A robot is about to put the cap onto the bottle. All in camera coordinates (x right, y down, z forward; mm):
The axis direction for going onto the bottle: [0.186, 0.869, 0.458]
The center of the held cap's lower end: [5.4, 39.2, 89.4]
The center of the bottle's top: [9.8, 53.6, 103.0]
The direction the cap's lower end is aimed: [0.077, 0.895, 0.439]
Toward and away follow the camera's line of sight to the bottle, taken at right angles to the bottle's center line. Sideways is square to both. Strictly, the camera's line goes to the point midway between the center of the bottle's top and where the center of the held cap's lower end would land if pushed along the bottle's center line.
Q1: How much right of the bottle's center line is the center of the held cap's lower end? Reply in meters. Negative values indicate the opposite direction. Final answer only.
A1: -0.001
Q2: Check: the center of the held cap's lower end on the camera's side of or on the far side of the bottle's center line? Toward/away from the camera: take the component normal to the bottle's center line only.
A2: Camera's side
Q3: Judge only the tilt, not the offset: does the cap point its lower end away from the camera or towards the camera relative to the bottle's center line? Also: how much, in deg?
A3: 1 degree towards
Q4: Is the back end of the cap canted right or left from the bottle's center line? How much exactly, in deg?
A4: 6 degrees right
